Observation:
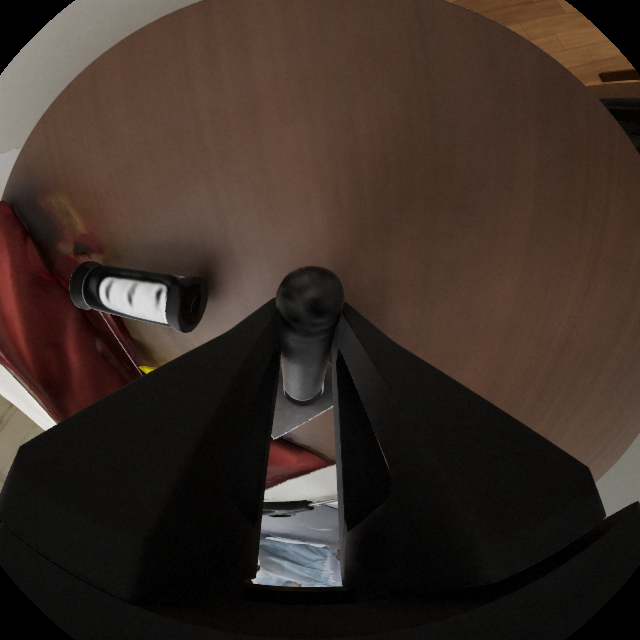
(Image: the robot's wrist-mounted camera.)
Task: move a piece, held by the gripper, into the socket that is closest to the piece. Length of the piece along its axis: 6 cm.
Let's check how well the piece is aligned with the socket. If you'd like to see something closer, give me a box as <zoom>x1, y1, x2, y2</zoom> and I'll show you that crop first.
<zoom>240, 280, 380, 420</zoom>
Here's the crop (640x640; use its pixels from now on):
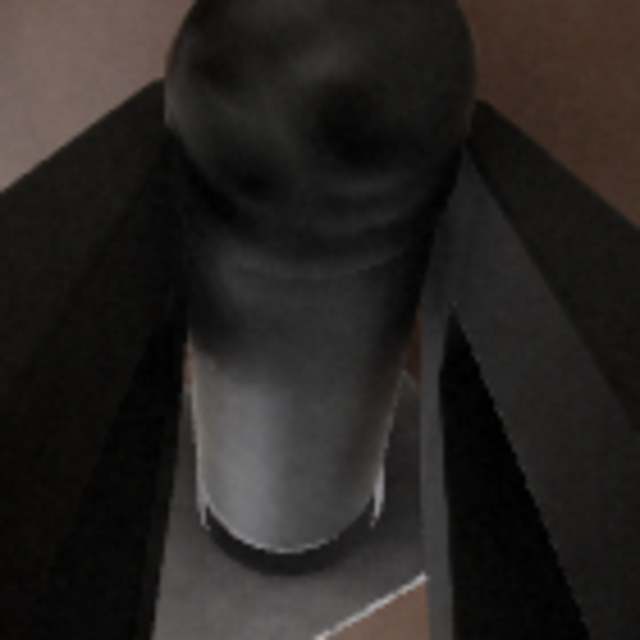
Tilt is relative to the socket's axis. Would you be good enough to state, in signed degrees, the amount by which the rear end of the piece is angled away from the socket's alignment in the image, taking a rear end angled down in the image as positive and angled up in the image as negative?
-15°
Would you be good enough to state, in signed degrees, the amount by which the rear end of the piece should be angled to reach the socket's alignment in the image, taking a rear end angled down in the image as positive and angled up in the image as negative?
+15°
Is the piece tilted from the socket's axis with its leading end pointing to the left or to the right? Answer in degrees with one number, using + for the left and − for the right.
1
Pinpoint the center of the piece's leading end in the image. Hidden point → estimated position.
[284, 485]
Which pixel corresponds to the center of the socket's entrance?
[290, 486]
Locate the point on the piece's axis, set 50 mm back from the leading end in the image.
[307, 137]
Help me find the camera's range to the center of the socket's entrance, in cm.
11.9 cm
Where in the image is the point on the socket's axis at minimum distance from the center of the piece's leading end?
[290, 484]
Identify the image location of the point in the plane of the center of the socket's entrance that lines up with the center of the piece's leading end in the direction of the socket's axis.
[284, 487]
